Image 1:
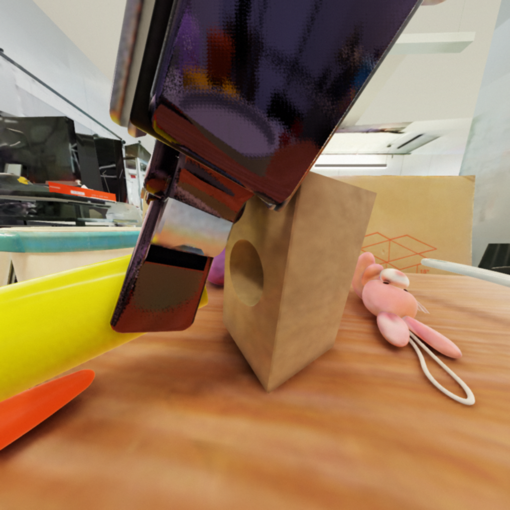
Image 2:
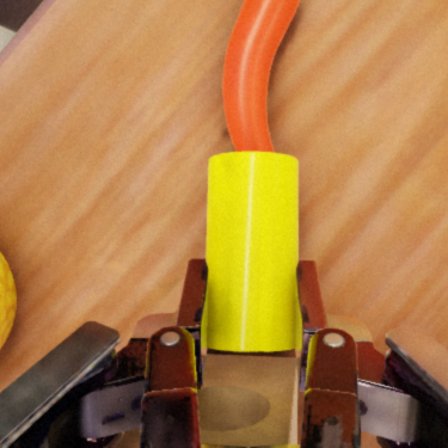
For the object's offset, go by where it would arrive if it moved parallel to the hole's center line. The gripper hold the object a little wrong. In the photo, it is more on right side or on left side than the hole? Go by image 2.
Right side

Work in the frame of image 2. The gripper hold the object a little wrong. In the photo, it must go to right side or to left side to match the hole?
Left side

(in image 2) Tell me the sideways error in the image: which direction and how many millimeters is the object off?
Right, 9.2 mm

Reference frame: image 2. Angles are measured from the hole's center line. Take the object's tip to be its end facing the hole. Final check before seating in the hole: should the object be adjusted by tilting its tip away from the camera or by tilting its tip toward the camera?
It should be adjusted by tilting its tip 13° away from the camera.

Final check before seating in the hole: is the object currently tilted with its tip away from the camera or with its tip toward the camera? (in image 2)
It is tilted with its tip 13° toward the camera.

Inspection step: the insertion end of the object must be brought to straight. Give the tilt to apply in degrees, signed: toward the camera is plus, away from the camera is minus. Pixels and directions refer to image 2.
-13°
